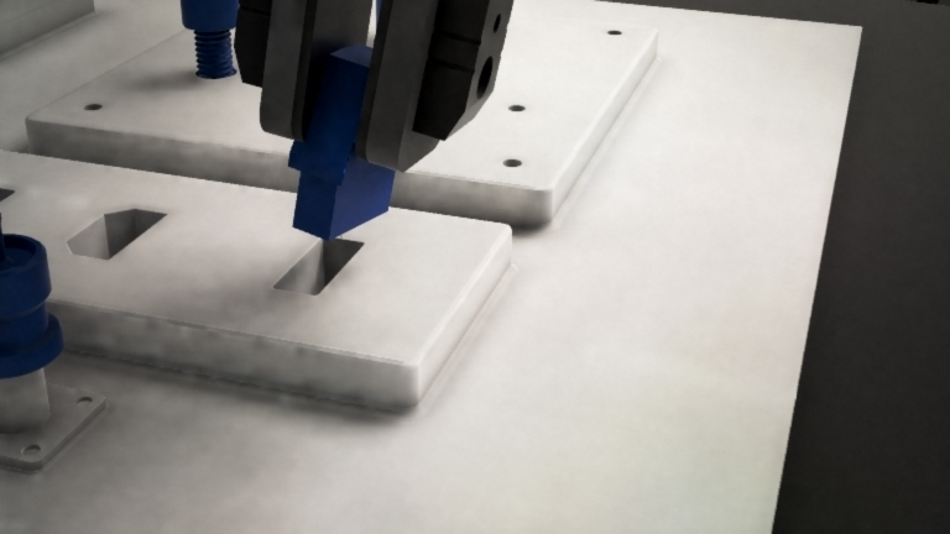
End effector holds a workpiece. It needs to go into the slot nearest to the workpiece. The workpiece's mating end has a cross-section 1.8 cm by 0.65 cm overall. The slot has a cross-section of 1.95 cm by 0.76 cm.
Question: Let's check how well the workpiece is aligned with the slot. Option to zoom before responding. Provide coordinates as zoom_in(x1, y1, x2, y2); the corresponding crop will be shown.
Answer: zoom_in(100, 0, 540, 440)
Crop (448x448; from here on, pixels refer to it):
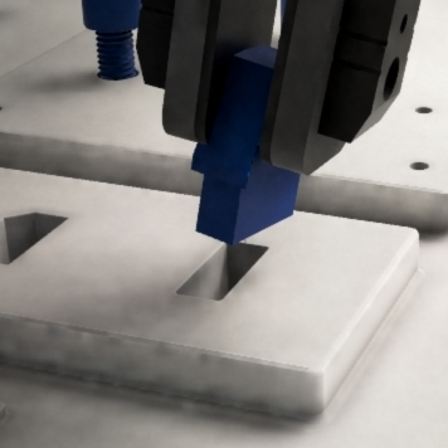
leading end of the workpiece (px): [245, 222]
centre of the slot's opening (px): [223, 268]
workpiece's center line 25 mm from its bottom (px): [271, 64]
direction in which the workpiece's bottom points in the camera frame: [-0.19, 0.90, 0.40]
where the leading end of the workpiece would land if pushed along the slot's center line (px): [247, 273]
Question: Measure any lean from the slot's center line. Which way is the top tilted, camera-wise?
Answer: Away from the camera.
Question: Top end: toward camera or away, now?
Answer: away
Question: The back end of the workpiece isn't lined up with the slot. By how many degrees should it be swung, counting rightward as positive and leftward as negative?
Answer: -10°
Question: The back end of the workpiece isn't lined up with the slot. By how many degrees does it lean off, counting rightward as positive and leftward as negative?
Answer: +10°
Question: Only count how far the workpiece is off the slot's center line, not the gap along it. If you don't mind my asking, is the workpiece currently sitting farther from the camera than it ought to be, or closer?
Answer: closer
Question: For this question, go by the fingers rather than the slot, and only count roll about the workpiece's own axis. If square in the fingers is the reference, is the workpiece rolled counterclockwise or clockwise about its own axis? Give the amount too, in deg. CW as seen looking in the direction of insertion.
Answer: clockwise, 9 degrees
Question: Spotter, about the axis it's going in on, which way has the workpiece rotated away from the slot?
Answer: Clockwise
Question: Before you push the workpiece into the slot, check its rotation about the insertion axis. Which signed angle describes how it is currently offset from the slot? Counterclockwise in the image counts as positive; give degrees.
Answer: -9°
